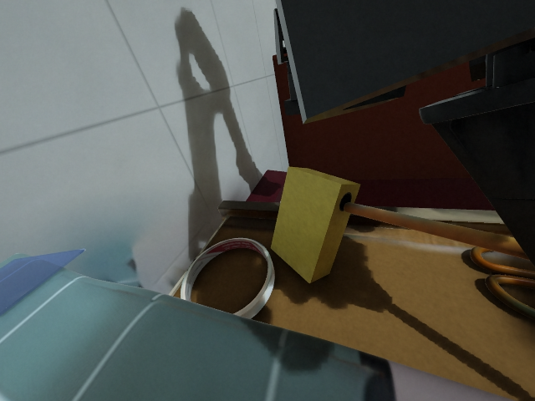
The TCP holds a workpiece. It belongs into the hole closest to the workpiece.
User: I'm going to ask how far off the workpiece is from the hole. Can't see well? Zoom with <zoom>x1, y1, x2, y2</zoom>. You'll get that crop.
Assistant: <zoom>300, 150, 400, 250</zoom>
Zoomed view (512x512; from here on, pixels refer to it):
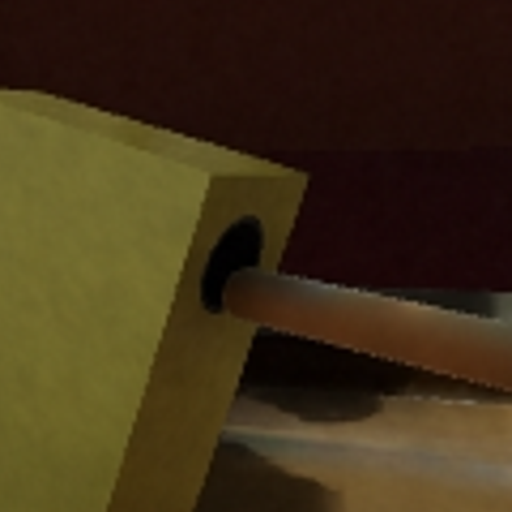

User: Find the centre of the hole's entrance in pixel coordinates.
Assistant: (232, 265)

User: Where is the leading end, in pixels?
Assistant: (232, 290)

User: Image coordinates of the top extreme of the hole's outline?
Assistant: (252, 223)

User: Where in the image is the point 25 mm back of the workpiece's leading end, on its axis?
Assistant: (422, 336)

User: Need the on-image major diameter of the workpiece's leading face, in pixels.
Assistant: 51 px

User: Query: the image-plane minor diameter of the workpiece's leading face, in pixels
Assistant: 25 px

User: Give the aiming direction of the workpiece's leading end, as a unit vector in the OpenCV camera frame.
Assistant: [-0.62, -0.20, 0.76]

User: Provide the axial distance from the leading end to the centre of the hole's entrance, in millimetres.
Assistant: 1.0 mm

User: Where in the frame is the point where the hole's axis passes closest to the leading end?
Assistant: (238, 267)

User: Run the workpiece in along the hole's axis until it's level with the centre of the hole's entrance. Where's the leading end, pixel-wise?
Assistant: (226, 287)

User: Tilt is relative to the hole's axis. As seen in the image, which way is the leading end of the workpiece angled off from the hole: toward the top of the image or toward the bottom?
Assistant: bottom

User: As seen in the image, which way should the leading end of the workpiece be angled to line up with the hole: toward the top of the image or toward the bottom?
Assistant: top
